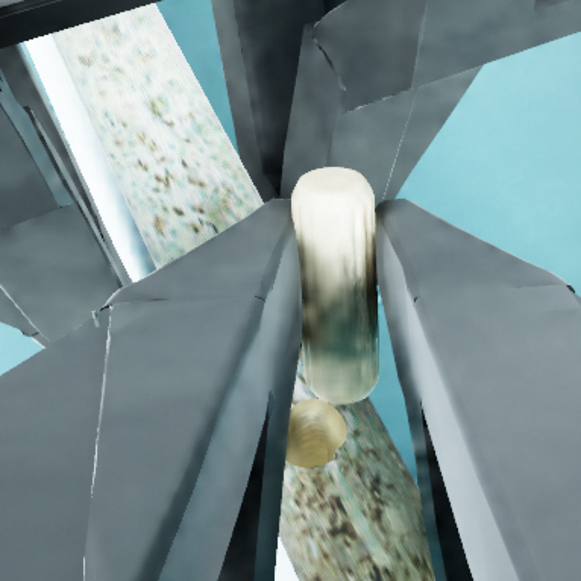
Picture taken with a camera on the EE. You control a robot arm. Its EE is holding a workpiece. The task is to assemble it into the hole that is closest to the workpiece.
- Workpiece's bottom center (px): [343, 388]
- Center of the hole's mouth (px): [311, 432]
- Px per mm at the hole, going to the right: 9.1
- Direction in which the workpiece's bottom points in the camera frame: [-0.01, 0.89, 0.46]
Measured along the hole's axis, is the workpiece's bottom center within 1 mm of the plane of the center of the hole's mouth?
No
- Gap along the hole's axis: 0.0087 m
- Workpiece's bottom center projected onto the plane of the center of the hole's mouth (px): [344, 425]
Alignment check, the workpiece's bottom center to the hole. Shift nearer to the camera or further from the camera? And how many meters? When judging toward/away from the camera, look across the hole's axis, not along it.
0.0005 m nearer
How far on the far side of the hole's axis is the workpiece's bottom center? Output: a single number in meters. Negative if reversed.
0.0005
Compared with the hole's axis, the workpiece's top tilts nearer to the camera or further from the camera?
Further
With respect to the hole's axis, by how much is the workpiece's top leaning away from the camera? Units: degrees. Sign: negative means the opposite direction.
24.9
